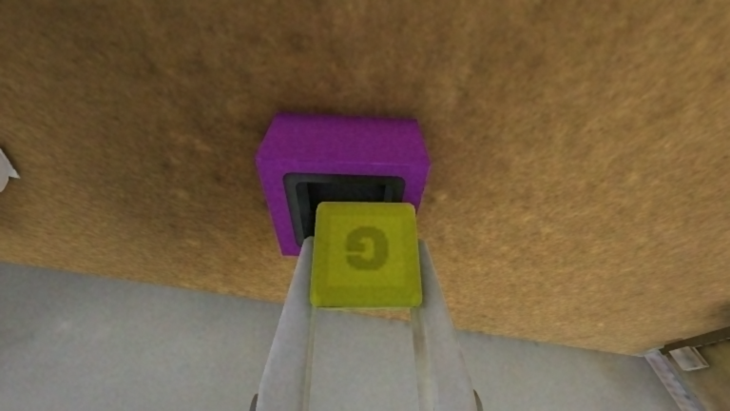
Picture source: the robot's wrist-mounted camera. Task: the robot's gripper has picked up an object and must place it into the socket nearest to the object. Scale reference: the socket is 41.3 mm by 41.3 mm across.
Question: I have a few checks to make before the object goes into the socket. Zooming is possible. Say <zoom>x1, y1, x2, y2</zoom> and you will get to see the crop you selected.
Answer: <zoom>260, 110, 510, 360</zoom>
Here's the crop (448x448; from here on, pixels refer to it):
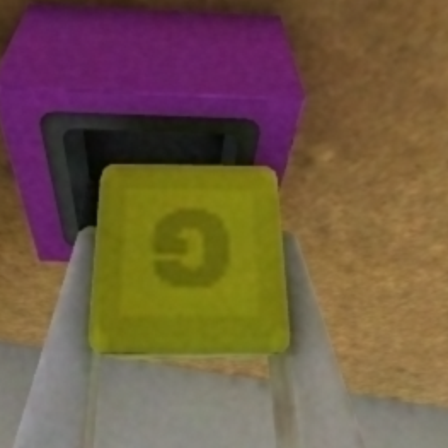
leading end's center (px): (186, 192)
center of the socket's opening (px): (151, 191)
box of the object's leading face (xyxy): [101, 159, 277, 216]
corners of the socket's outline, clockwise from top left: (60, 127), (239, 134), (221, 241), (79, 238)
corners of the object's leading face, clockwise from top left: (101, 159), (277, 162), (249, 216), (118, 214)
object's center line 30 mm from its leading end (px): (186, 324)
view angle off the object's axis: 69°
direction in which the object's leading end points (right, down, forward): [0.00, -0.92, 0.39]
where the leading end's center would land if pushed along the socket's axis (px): (186, 169)

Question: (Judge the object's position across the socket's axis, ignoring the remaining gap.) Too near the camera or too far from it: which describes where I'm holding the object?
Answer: Too near the camera.

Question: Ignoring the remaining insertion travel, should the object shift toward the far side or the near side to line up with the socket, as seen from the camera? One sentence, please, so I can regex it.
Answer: It should shift toward the far side.

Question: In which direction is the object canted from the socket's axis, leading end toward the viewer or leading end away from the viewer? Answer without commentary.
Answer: toward

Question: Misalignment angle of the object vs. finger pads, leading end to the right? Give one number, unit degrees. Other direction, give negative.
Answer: 0
